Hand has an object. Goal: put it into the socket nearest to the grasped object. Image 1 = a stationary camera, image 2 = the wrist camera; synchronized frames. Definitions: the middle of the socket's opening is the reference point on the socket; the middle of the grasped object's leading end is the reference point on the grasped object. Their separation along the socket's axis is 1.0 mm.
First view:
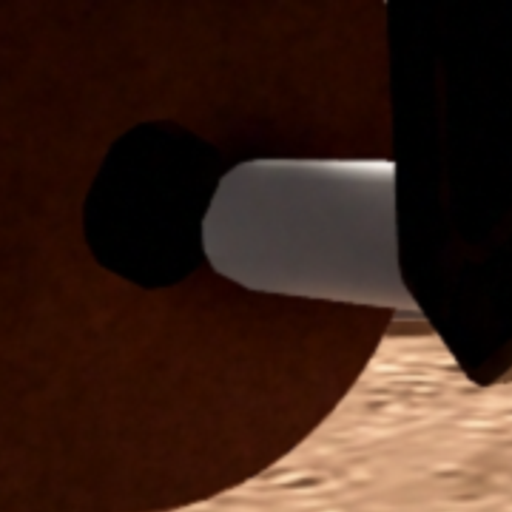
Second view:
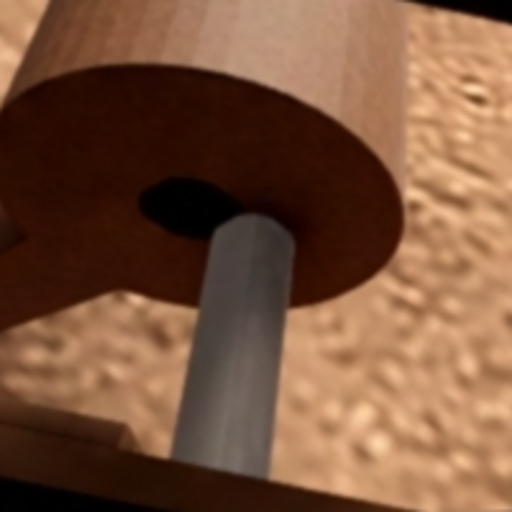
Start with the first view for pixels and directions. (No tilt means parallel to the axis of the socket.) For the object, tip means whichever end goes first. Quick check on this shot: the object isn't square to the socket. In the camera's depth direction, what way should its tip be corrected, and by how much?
Toward the camera, 4°
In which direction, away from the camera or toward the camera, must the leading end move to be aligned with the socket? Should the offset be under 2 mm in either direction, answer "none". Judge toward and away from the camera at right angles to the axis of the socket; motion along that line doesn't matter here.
toward
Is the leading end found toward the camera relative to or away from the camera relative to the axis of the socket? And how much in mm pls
10.9 mm away
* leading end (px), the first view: [256, 225]
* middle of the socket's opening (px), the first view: [157, 205]
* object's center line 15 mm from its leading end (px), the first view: [334, 230]
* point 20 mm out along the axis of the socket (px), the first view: [261, 242]
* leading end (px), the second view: [253, 241]
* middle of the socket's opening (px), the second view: [191, 209]
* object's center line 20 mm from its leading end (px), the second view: [234, 364]
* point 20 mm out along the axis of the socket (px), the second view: [161, 340]
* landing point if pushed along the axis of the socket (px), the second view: [254, 236]
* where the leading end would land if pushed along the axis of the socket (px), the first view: [251, 223]
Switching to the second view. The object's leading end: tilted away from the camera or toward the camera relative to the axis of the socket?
away
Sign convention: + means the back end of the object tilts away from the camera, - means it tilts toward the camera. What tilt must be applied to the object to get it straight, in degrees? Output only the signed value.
+8
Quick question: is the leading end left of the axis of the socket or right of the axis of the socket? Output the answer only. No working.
right
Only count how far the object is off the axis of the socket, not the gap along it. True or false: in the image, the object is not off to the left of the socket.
True
